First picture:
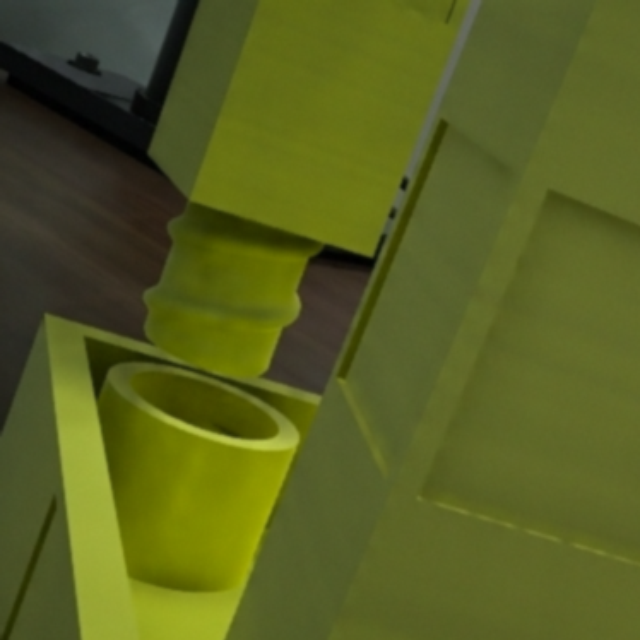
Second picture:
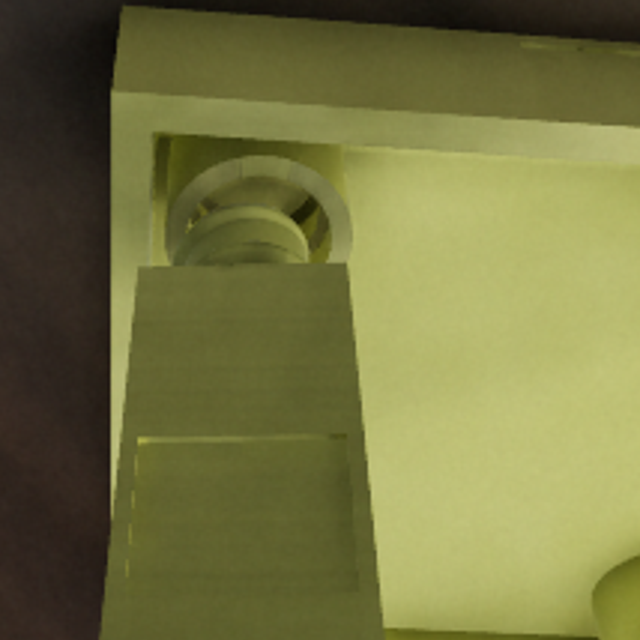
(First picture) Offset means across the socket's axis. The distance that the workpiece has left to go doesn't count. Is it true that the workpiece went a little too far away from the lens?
Yes
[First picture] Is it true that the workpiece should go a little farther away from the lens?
No
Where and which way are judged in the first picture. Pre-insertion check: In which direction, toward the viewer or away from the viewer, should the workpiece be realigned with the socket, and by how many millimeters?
Toward the viewer, 2 mm
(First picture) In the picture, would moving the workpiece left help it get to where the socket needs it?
No
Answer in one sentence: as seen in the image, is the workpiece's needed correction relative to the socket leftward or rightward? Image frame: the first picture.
Its needed correction is rightward.
